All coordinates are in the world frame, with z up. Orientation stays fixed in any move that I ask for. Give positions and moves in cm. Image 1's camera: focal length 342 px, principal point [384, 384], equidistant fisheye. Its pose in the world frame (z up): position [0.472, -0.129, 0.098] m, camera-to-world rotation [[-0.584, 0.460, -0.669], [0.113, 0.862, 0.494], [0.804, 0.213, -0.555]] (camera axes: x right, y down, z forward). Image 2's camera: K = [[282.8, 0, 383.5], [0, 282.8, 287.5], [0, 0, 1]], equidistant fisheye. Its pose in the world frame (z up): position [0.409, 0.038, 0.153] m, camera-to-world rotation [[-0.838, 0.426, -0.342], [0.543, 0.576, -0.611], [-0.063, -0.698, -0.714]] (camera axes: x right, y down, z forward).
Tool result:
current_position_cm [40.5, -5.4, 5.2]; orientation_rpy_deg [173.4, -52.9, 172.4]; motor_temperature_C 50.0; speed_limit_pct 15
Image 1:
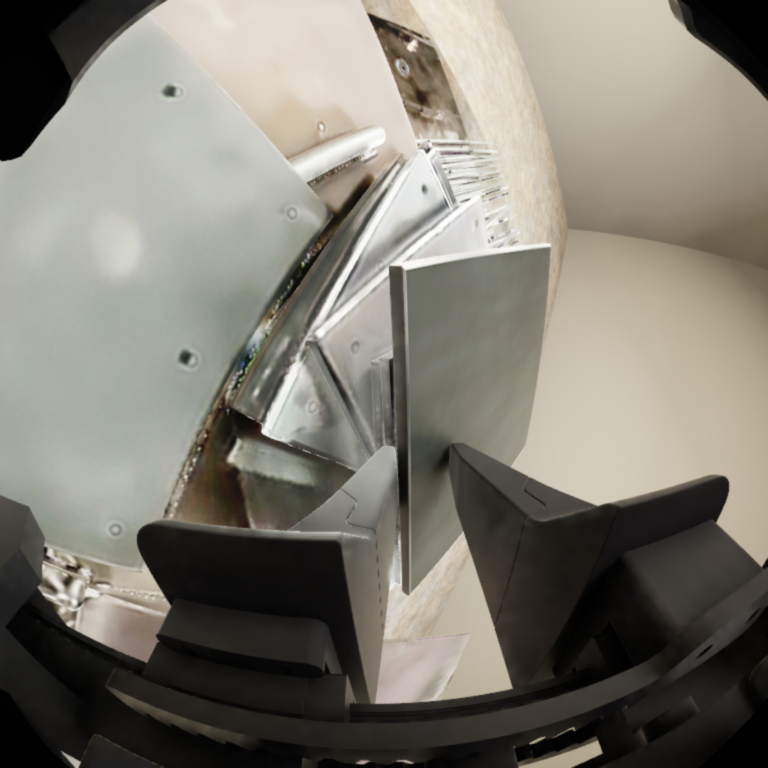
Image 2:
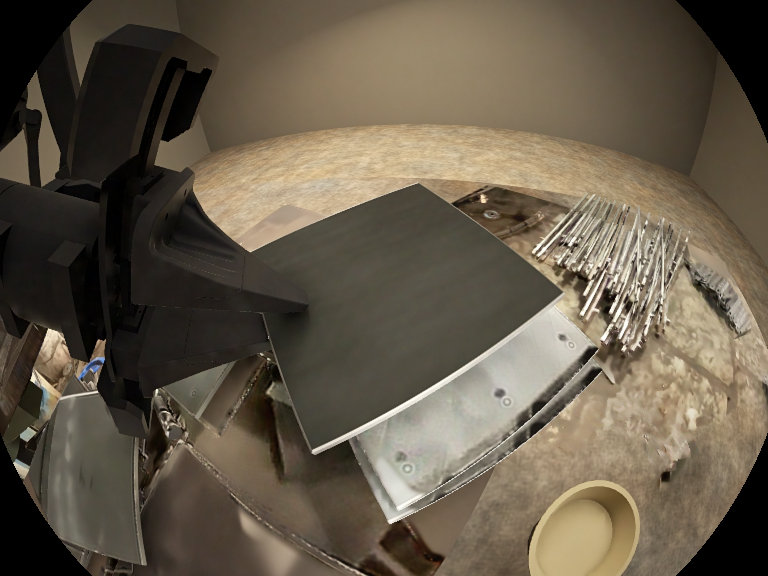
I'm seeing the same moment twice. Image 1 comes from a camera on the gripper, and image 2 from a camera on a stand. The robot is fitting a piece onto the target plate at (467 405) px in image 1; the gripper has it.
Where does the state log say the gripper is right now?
[40.5, -5.4, 5.2]
